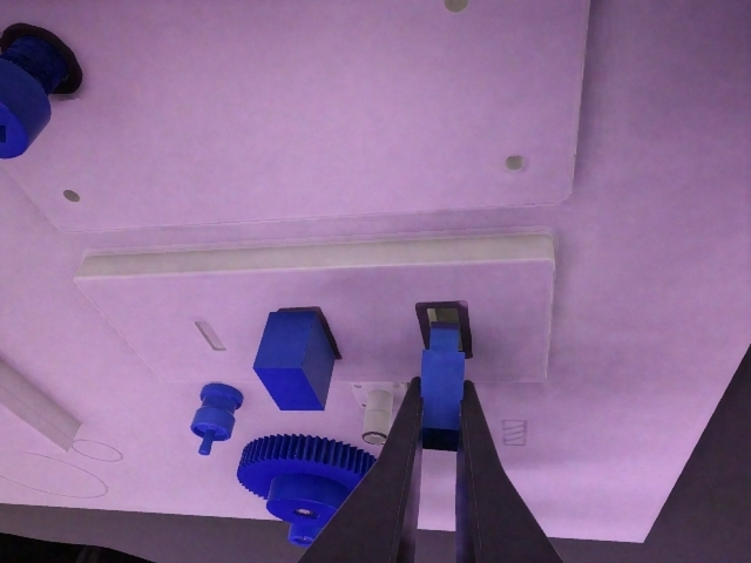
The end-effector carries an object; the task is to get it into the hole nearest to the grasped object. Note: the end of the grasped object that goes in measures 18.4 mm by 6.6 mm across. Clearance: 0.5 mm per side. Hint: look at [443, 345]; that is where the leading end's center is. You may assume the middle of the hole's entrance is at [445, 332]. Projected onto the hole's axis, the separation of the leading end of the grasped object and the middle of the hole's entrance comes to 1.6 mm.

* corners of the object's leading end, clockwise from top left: [431, 321], [458, 322], [455, 367], [430, 366]
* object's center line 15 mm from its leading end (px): [441, 396]
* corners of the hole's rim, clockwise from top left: [425, 308], [457, 307], [463, 353], [434, 353]
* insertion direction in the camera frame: [0.12, -0.76, 0.64]
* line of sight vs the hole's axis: 54.8 deg
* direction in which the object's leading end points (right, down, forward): [0.12, -0.72, 0.68]
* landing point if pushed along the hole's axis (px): [444, 340]
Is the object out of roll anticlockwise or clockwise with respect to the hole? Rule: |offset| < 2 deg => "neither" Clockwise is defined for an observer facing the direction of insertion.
clockwise
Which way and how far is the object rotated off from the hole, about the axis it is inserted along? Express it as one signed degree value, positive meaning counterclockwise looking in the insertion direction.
-6.7°
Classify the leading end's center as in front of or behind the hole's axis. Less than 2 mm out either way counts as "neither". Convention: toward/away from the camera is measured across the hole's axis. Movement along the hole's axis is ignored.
behind
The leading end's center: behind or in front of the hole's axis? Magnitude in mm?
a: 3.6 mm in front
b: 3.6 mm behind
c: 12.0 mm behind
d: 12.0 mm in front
b
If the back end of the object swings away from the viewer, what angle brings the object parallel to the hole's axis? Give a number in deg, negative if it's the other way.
3.7
